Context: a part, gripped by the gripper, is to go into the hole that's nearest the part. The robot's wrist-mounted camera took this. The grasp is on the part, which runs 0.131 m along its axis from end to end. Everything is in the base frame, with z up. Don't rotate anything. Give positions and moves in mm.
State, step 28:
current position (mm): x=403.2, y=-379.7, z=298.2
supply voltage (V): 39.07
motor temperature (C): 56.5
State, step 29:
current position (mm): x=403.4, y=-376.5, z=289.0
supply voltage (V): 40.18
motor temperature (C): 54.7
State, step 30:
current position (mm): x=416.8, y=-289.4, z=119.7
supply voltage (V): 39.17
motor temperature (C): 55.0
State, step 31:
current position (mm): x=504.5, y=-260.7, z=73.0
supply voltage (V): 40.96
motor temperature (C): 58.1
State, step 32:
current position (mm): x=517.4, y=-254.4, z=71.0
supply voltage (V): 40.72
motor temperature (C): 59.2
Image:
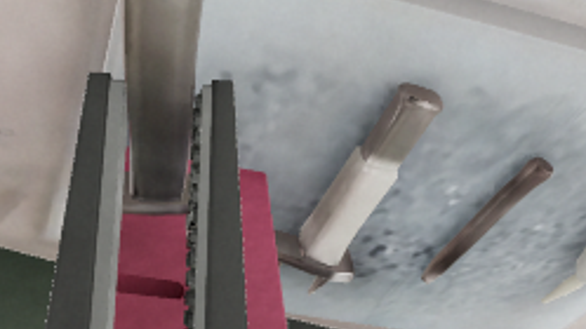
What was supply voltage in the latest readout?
40.72 V
